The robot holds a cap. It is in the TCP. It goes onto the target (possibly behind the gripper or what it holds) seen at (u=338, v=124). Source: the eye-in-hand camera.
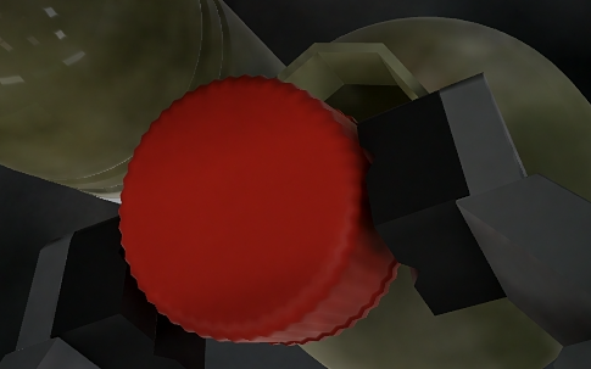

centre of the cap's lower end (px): [290, 220]
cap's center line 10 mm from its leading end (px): [259, 211]
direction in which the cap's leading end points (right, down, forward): [0.41, 0.23, 0.88]
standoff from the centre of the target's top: 4 mm
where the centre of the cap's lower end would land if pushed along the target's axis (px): [299, 224]
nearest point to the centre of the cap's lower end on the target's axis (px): [331, 117]

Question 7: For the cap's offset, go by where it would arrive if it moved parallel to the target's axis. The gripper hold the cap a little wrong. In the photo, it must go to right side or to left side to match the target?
Right side

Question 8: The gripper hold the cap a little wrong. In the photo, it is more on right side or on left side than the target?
Left side

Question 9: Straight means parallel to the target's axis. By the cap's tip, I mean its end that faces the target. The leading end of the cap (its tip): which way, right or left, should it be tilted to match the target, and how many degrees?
Left, 3°

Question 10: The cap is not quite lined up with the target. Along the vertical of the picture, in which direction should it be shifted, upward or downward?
Upward

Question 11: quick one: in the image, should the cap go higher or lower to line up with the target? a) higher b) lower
a
